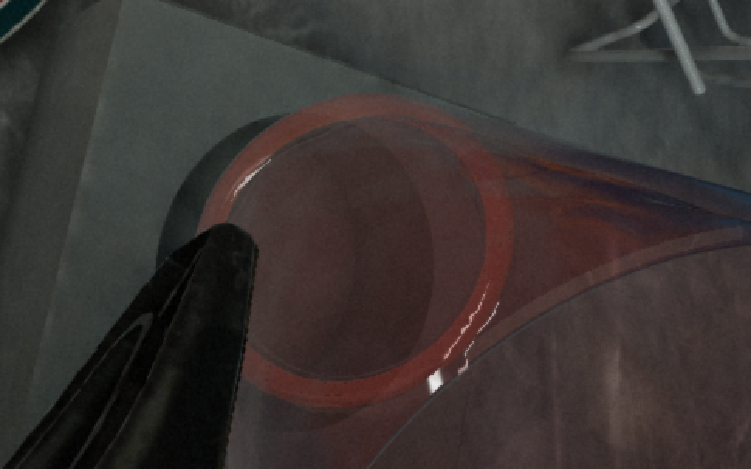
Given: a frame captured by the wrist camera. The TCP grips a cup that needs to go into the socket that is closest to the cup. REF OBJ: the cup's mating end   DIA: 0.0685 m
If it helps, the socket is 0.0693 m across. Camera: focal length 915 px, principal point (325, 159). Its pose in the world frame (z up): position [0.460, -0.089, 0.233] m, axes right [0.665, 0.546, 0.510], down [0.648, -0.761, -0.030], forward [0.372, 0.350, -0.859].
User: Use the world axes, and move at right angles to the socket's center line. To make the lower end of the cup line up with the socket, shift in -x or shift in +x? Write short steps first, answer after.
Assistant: Move down in the image ≈ 4.6 mm, along [0.51, -0.86, 0.00]
Move away from the camera ≈ 9.2 mm, along [0.86, 0.51, 0.00]
x: 4.6 × 0.51 + 9.2 × 0.86 = 10.3 mm
So: +x
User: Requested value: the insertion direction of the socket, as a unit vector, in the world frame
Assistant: [0.00, 0.00, -1.00]
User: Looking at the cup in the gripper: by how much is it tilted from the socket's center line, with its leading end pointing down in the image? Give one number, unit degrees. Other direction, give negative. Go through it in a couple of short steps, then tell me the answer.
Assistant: Leading end at (357, 254)
50 mm back along its center line: (473, 396)
If it were straight, that would be at (557, 276)
The difference has a component of 129.7 px down in the image
At about 7.58 px/mm, that's 129.7 / 7.58 = 17.1 mm
Its back end leans asin(17.1 / 50) = 20° that way, so its leading end points up in the image
So: -20
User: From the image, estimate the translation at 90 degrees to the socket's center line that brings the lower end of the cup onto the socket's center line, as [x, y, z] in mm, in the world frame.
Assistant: [10.3, 0.8, 0.0]
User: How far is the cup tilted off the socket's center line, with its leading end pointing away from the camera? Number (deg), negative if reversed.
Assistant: +11
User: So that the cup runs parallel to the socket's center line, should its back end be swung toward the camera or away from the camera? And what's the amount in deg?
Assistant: 11° away
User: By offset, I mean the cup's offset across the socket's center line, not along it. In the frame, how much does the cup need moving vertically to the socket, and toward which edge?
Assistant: 4.6 mm, toward the bottom edge
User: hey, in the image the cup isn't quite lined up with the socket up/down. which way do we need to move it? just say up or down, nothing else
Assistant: down
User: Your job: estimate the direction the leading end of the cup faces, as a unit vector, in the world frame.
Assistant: [-0.02, 0.39, -0.92]
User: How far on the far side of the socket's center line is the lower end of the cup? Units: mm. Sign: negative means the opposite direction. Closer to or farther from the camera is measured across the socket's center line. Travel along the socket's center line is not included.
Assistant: -9.2
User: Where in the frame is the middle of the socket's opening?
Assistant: (306, 270)
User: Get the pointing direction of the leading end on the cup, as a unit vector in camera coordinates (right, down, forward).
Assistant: [-0.27, -0.28, 0.92]
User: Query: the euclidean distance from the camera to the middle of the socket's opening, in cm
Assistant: 20.1 cm
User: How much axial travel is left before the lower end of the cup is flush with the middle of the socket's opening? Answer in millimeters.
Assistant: 33.6 mm
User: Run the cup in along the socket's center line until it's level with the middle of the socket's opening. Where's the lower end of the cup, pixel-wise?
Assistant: (272, 244)
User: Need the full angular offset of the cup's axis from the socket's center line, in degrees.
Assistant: 23
